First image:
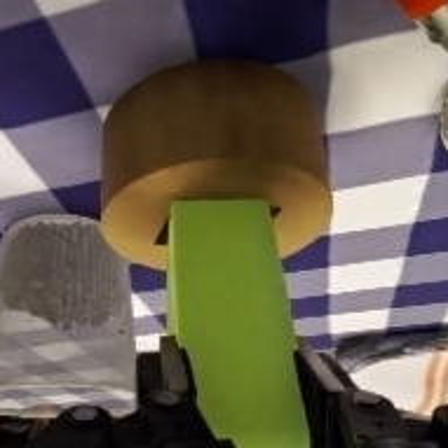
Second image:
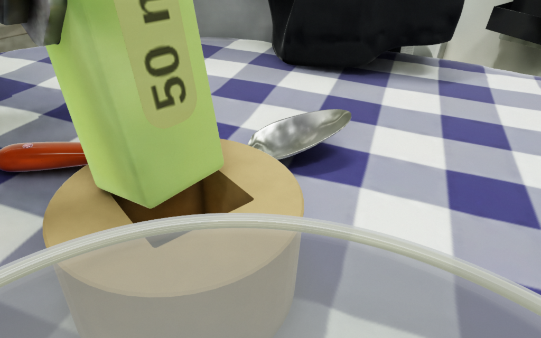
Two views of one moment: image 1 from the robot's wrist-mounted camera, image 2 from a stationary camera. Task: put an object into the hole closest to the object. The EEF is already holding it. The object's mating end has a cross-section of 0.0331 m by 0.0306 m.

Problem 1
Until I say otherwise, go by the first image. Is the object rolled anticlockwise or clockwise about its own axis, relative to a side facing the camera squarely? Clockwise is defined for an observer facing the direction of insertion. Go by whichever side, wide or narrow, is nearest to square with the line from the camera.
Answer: clockwise
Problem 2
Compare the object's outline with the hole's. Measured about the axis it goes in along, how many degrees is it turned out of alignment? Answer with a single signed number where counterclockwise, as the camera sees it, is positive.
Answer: +11 degrees
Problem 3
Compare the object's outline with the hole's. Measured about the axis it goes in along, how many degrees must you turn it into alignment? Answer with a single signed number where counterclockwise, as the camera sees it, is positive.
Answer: -11 degrees
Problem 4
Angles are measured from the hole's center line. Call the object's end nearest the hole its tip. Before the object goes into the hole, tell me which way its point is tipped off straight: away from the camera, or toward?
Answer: Away
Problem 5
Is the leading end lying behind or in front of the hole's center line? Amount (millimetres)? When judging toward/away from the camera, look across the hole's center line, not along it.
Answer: in front, 7.2 mm
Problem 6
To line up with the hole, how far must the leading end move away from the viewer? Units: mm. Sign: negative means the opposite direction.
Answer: 7.2
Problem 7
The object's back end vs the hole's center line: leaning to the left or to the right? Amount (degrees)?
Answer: right, 2°
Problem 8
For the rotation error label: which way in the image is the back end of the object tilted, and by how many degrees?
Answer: Right, 2°
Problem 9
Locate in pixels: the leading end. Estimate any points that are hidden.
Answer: (214, 225)
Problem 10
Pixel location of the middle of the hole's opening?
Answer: (214, 227)
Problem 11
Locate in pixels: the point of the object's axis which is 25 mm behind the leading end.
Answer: (221, 284)
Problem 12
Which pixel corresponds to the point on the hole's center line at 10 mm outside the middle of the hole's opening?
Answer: (216, 251)
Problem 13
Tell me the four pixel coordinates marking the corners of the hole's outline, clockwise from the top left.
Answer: (177, 197), (283, 207), (244, 252), (153, 244)
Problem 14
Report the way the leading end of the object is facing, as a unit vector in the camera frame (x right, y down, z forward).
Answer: [0.00, -0.82, 0.58]
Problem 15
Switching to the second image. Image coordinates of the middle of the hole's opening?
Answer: (180, 194)
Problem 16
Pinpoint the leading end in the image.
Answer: (163, 180)
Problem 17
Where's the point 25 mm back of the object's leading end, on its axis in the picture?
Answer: (144, 109)
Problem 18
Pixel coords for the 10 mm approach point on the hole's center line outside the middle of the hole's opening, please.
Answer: (178, 169)
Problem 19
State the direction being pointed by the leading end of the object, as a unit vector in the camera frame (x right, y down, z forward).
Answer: [0.11, 0.89, 0.44]
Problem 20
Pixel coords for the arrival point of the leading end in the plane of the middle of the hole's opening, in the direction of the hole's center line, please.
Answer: (164, 188)
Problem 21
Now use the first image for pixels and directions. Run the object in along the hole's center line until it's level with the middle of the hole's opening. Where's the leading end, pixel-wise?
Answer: (213, 217)
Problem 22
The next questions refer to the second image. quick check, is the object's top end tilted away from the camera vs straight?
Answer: yes
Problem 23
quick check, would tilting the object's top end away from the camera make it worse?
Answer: yes
